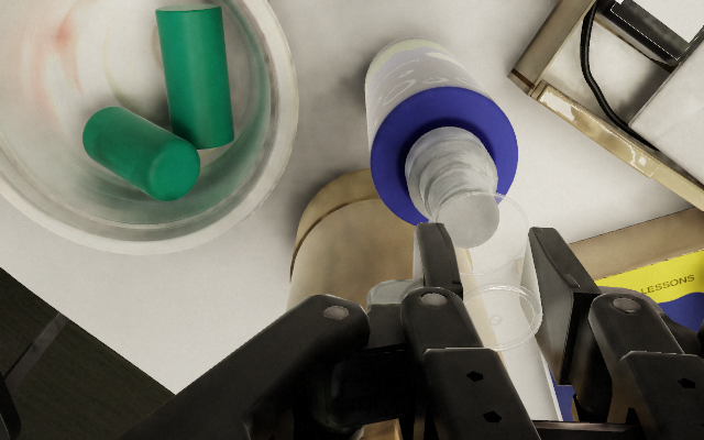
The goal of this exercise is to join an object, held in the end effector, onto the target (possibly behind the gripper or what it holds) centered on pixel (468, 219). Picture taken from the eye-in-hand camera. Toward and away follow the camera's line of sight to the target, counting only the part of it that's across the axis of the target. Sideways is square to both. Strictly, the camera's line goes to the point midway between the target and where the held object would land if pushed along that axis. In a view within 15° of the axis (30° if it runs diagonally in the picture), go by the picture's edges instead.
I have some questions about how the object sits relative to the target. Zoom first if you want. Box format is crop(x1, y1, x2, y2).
crop(360, 110, 610, 360)
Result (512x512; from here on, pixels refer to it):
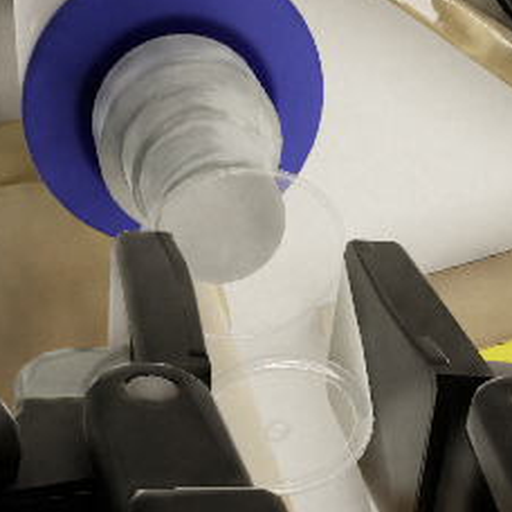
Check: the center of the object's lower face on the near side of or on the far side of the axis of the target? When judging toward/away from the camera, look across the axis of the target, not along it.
far side
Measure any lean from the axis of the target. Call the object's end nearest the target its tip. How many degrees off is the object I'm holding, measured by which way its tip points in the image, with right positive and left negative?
6°
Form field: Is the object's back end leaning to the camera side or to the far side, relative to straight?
The back end leans 11° to the far side.
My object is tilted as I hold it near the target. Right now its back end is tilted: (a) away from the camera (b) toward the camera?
a
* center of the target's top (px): [221, 224]
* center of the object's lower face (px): [239, 255]
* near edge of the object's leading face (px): [203, 173]
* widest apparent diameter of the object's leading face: 215 px
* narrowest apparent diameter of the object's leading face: 170 px
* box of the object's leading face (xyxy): [133, 165, 346, 337]
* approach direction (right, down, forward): [0.00, -0.38, 0.93]
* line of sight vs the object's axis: 37°
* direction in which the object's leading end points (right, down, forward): [0.02, -0.57, 0.82]
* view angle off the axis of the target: 24°
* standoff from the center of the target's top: 4.5 mm
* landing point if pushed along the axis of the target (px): [233, 241]
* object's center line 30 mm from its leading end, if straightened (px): [283, 364]
